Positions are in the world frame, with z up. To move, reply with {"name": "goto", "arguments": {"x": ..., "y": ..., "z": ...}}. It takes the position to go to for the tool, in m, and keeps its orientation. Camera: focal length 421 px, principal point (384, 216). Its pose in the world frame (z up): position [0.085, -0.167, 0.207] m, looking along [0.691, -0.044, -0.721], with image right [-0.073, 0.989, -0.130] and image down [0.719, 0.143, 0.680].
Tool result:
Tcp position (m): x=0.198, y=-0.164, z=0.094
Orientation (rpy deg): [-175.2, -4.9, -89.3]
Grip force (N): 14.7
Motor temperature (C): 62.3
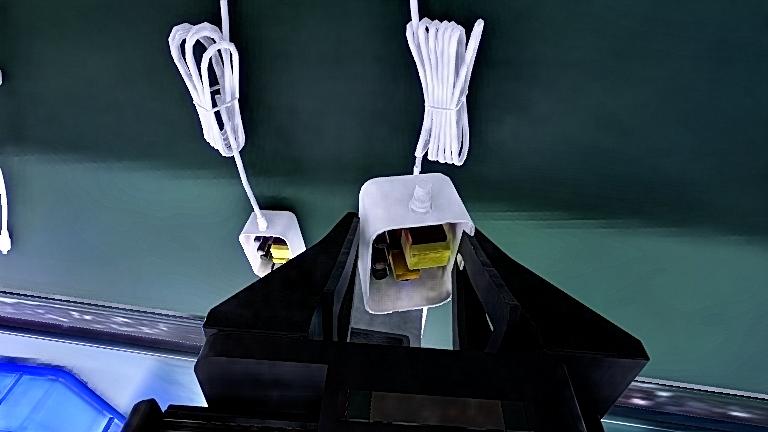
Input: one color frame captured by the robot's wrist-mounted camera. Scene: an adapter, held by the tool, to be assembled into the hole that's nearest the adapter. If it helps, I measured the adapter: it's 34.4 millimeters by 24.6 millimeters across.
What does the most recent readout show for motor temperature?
62.3 C
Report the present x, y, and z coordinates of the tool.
x=0.198, y=-0.164, z=0.094
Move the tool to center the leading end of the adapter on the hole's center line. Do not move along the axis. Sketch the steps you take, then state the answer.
Now at x=0.198, y=-0.164, z=0.094
Move by x=0.000, y=-0.011, z=0.000
x: 0.198 + 0.000 = 0.198
y: -0.164 - 0.011 = -0.175
z: 0.094 + 0.000 = 0.094
Answer: {"name": "goto", "arguments": {"x": 0.198, "y": -0.175, "z": 0.094}}
